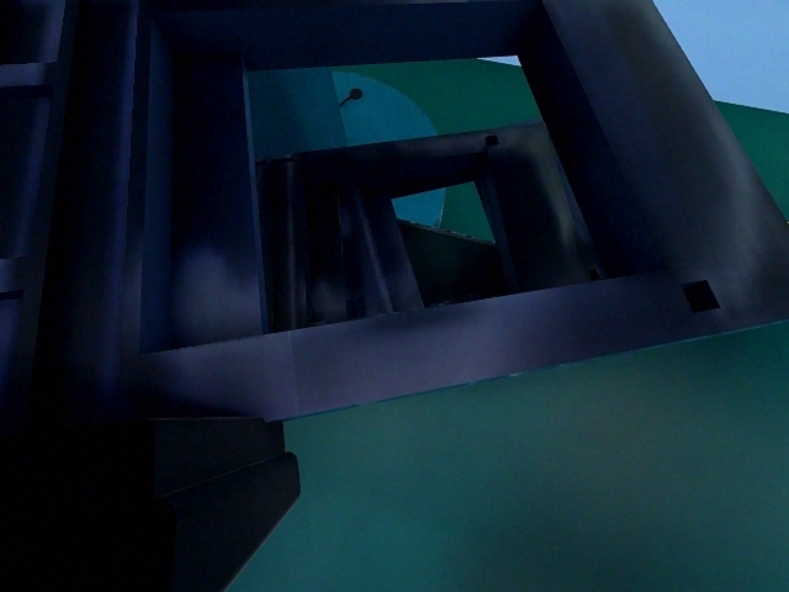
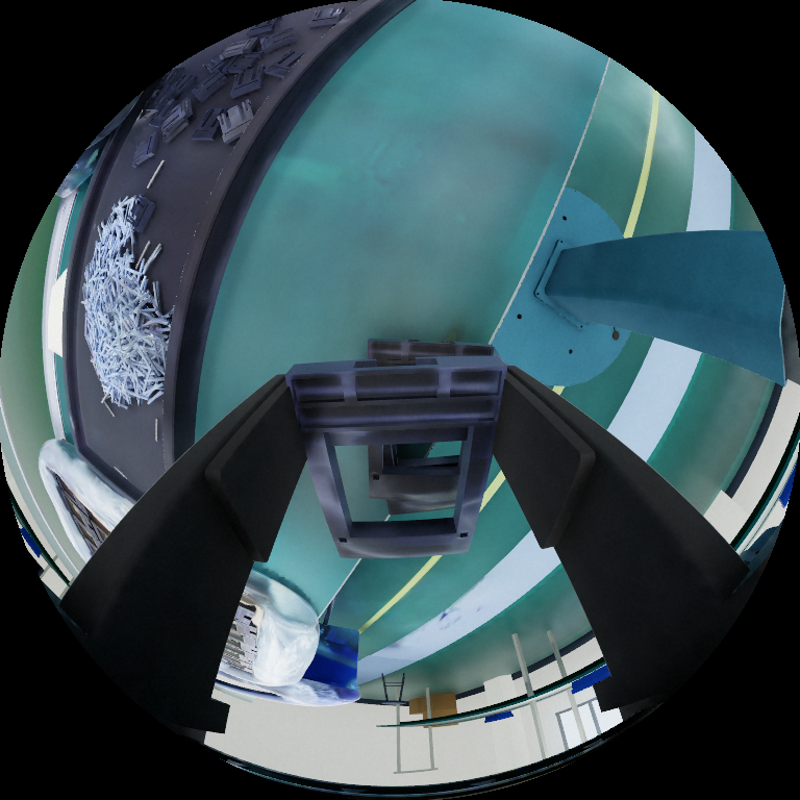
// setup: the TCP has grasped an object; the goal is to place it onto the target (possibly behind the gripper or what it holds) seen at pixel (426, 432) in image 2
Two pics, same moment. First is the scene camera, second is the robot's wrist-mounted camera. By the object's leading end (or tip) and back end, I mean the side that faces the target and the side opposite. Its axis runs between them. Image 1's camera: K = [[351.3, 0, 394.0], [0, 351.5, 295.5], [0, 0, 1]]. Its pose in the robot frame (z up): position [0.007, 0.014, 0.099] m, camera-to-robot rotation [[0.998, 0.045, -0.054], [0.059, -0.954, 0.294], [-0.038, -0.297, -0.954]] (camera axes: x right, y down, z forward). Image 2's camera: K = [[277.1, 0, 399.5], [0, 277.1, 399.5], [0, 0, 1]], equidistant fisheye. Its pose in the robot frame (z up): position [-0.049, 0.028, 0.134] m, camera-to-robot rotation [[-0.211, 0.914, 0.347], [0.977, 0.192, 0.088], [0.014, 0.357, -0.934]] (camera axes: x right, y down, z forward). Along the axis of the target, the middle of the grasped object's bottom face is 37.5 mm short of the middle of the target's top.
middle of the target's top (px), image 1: (402,231)
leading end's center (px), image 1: (385,178)
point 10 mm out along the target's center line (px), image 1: (401,208)
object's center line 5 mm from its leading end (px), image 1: (388,149)
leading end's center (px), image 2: (400,476)
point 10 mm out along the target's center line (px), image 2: (428,443)
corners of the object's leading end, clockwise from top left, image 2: (294,363), (496,355), (464,537), (342,543)
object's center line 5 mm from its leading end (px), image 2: (401,487)
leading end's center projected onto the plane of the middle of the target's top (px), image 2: (399,425)
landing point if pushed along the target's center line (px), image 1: (396,280)

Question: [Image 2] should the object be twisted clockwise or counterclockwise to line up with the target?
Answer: clockwise

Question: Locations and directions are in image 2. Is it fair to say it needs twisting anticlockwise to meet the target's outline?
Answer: No

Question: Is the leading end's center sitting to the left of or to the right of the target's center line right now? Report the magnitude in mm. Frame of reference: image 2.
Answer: 11.4 mm left

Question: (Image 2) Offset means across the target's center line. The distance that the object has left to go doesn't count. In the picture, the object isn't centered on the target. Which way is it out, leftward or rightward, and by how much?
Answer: Leftward, 11.4 mm

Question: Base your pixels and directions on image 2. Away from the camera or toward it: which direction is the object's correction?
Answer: Away from the camera.

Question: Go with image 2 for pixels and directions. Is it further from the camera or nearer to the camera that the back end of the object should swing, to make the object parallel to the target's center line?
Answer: nearer

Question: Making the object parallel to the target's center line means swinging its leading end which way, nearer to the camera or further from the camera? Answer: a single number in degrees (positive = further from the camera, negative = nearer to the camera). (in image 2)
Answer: 7
